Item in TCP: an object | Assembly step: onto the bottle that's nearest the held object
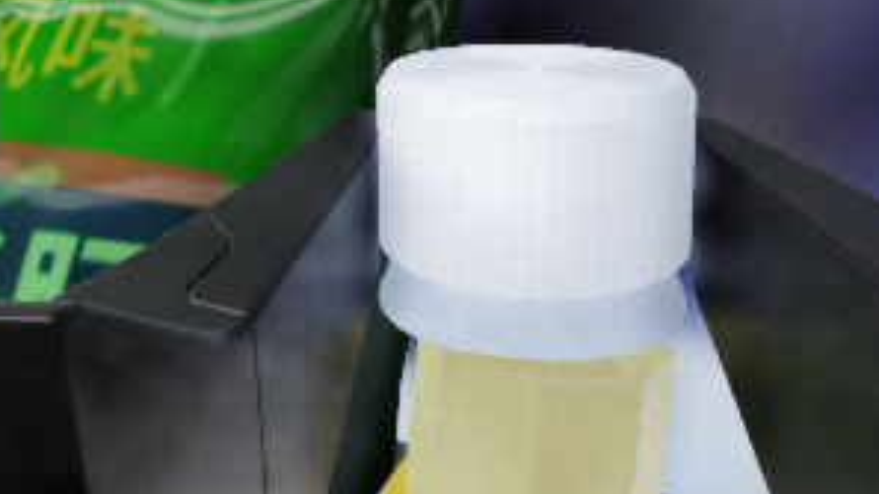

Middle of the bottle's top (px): [545, 330]
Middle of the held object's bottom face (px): [531, 282]
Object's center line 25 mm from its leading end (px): [534, 78]

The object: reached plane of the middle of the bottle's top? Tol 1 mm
No
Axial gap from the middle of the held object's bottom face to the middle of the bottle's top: 0.007 m
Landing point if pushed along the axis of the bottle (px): [525, 335]

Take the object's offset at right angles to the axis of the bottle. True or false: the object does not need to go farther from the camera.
False

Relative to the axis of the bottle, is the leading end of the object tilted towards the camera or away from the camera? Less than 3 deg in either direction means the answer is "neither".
Away

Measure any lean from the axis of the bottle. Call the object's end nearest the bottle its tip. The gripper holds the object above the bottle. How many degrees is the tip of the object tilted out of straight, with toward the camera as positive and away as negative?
-7°

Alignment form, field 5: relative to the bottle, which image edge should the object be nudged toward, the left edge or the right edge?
Right edge

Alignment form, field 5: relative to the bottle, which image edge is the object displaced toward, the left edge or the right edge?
Left edge

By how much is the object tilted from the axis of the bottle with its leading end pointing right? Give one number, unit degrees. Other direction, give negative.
4
